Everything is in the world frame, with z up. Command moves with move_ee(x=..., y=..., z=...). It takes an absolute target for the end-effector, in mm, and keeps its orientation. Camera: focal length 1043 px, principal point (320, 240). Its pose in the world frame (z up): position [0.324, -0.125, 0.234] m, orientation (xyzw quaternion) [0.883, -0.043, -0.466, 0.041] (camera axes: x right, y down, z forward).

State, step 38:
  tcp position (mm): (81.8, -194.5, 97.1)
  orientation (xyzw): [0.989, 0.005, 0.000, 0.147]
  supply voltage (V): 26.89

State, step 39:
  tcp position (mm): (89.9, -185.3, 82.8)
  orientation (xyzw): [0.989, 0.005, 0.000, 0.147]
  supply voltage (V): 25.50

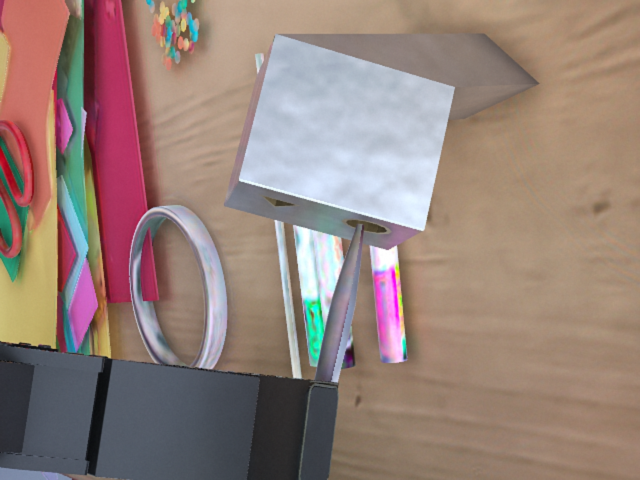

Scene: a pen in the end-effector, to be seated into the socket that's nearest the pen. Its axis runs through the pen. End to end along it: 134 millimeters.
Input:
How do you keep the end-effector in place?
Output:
move_ee(x=89.9, y=-185.3, z=82.8)
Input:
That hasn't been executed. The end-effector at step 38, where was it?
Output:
(81.8, -194.5, 97.1)
